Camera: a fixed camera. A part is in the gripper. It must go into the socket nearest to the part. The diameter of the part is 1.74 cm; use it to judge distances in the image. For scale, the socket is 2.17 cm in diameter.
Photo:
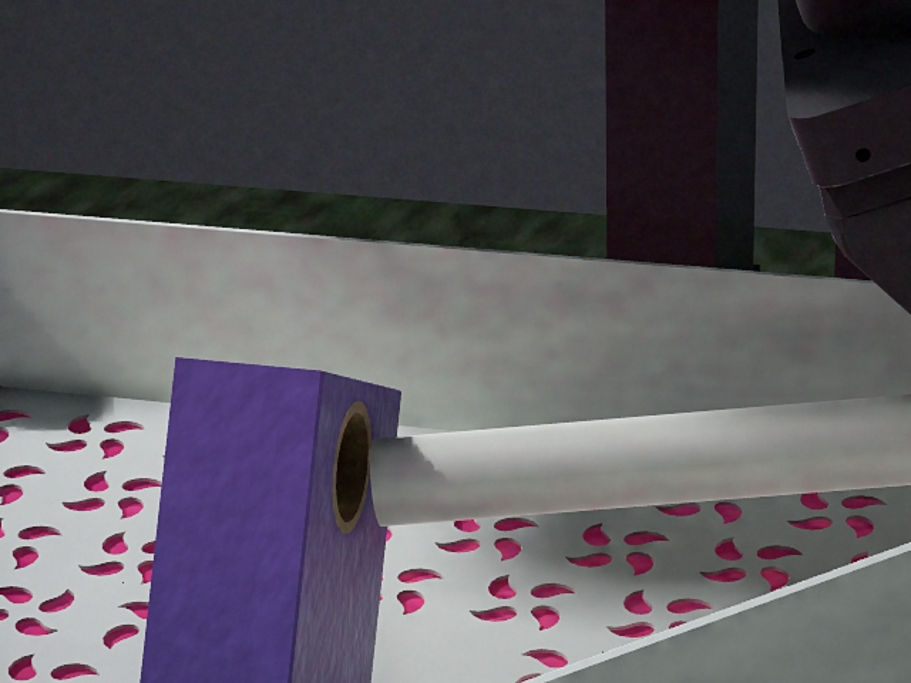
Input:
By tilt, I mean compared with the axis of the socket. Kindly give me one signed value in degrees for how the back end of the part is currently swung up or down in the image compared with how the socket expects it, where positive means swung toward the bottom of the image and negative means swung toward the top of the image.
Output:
-10°
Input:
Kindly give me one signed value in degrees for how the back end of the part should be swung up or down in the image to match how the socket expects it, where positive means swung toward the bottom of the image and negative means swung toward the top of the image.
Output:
+10°
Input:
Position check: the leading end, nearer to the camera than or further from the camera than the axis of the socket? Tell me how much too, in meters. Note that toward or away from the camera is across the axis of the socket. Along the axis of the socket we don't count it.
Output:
0.002 m further
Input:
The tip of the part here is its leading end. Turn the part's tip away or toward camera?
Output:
away
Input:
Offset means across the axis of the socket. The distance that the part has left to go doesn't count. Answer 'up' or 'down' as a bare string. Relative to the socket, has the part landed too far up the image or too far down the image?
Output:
down
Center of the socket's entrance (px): (352, 467)
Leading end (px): (377, 482)
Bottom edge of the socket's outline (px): (346, 522)
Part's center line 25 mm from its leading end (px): (503, 472)
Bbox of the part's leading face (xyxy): [369, 438, 385, 526]
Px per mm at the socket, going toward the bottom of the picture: 5.1
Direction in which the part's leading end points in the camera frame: [-0.99, 0.09, 0.13]
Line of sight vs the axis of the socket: 74°
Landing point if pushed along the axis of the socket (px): (353, 480)
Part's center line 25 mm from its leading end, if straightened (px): (500, 495)
